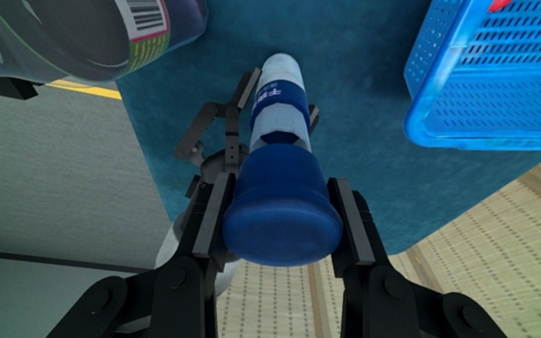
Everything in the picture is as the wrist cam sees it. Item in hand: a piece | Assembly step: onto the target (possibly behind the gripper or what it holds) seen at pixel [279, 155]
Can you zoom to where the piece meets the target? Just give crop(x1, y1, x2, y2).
crop(220, 110, 420, 310)
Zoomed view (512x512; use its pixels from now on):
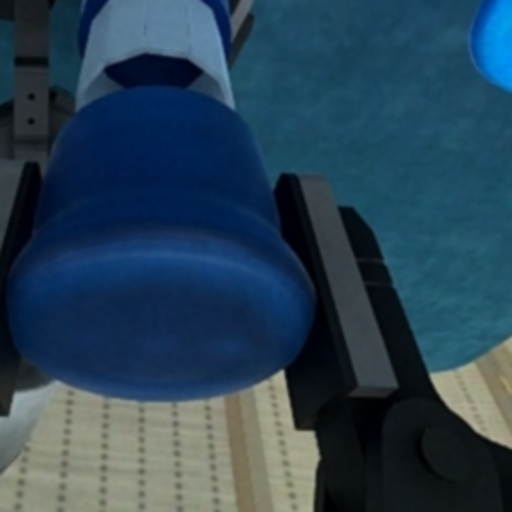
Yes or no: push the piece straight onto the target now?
Yes. It's lined up and straight, so guide it straight on.
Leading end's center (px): (154, 174)
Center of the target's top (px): (153, 118)
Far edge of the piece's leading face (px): (153, 240)
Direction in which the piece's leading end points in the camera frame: [0.03, -0.65, 0.76]
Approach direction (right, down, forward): [0.05, -0.68, 0.74]
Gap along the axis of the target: 19 mm
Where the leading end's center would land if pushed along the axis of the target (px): (155, 118)
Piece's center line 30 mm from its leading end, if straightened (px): (153, 301)
